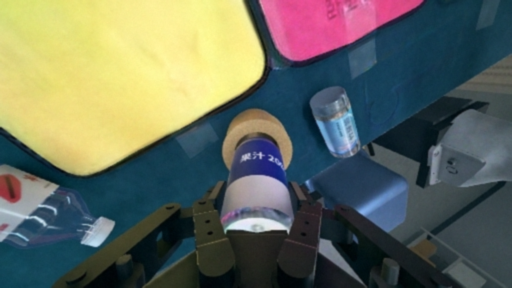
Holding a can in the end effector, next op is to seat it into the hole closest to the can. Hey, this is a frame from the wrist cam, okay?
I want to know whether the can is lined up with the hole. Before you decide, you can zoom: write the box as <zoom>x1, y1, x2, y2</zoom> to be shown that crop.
<zoom>180, 90, 360, 270</zoom>
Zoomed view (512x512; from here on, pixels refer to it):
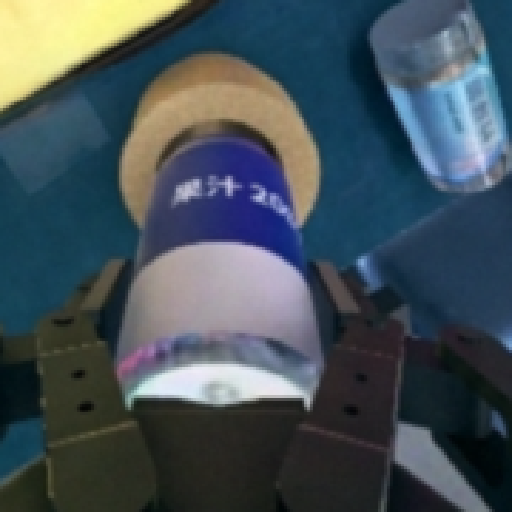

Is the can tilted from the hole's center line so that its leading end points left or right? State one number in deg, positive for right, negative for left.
1

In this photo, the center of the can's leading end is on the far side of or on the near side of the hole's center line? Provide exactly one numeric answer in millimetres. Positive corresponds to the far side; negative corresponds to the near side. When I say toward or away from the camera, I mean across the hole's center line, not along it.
-2.6

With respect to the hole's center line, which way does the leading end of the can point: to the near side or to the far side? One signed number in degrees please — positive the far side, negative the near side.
-10

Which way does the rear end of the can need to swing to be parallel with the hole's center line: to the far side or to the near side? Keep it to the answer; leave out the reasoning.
near side

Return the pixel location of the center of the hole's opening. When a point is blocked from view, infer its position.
(219, 181)

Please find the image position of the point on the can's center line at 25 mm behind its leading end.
(220, 222)

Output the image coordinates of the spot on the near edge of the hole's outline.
(218, 119)

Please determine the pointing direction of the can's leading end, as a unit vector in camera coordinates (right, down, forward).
[0.01, -0.53, 0.85]

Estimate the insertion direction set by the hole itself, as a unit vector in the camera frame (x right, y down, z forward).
[-0.01, -0.38, 0.92]

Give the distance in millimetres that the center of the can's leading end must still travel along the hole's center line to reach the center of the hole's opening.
Hard to tell at this size: roughly 5 to 27 mm. A closer look would settle it.

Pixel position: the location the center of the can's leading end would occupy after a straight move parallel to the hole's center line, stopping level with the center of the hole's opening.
(220, 175)

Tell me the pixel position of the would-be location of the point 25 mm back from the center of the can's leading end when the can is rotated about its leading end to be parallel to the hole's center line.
(221, 213)
